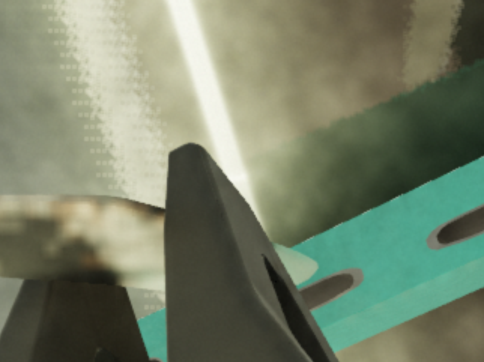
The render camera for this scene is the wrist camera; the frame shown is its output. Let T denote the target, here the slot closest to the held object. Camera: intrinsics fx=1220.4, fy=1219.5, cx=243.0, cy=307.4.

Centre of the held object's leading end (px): [294, 282]
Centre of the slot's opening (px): [311, 297]
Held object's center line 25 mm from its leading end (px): [242, 269]
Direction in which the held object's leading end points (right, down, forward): [0.33, 0.05, 0.94]
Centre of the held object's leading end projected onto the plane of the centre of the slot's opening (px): [312, 287]
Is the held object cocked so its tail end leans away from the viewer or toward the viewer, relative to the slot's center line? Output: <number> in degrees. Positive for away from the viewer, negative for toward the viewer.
-0.2
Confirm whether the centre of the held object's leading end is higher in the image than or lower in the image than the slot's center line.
Higher
